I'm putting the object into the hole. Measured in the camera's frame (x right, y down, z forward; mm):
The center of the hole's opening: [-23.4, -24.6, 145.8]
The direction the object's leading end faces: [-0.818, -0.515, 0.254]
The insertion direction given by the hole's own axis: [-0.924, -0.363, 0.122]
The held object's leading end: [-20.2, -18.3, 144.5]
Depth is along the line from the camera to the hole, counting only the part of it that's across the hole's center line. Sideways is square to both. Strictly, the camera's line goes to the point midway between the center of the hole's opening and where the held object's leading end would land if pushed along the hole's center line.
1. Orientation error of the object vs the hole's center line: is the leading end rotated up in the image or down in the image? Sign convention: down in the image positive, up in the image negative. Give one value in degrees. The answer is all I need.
-9.7
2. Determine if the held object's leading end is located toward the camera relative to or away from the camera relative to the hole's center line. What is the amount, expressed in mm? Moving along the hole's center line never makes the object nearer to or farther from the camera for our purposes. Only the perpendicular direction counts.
Toward, 1.1 mm
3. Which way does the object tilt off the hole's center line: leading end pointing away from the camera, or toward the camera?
Away
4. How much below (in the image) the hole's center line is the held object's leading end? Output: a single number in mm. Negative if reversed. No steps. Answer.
4.6
